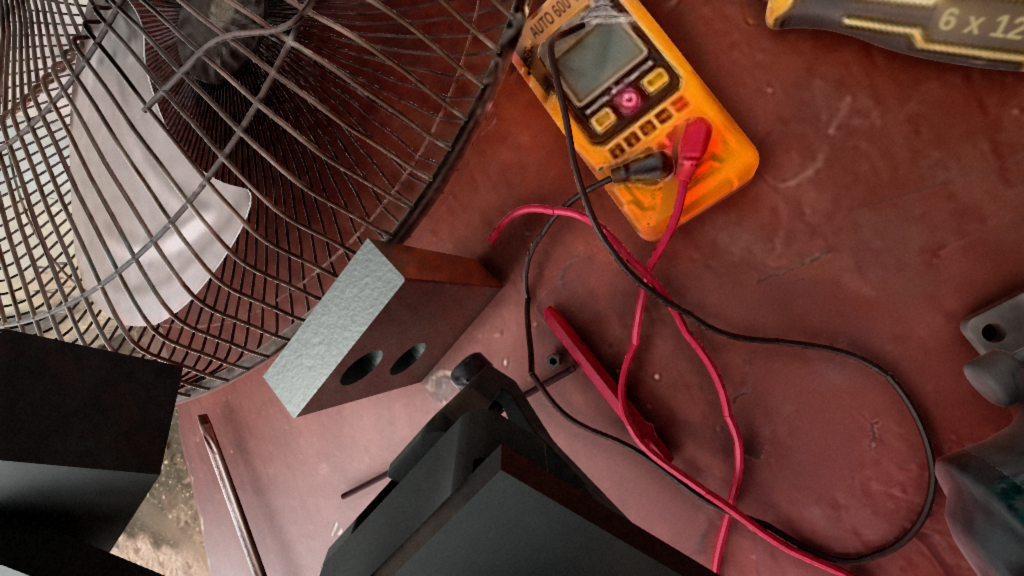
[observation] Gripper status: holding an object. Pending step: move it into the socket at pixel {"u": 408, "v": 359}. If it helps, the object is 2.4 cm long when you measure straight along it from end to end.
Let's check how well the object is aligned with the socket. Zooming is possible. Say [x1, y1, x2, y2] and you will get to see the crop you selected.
[320, 250, 520, 450]
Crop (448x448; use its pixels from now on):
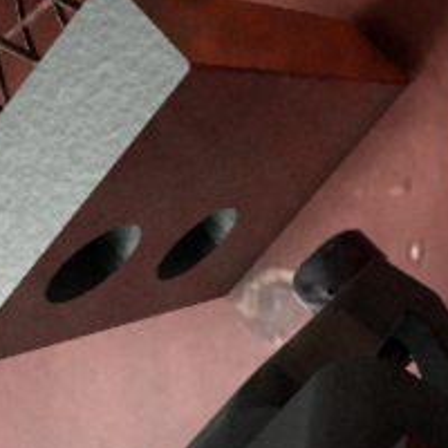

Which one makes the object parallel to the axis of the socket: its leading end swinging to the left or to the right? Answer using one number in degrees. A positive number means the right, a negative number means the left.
0

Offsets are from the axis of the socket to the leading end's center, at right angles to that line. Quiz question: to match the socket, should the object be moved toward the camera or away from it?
Away from it

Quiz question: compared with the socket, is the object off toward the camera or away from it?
Toward it

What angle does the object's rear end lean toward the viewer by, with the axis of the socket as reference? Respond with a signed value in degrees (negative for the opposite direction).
0
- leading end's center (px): (321, 255)
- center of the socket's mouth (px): (197, 244)
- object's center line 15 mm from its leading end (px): (376, 317)
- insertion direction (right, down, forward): [-0.68, -0.68, 0.28]
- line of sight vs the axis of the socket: 71 deg
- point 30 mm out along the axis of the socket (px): (300, 364)
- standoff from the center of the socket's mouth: 19.6 mm
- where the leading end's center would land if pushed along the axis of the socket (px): (251, 178)
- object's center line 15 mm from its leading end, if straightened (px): (376, 317)
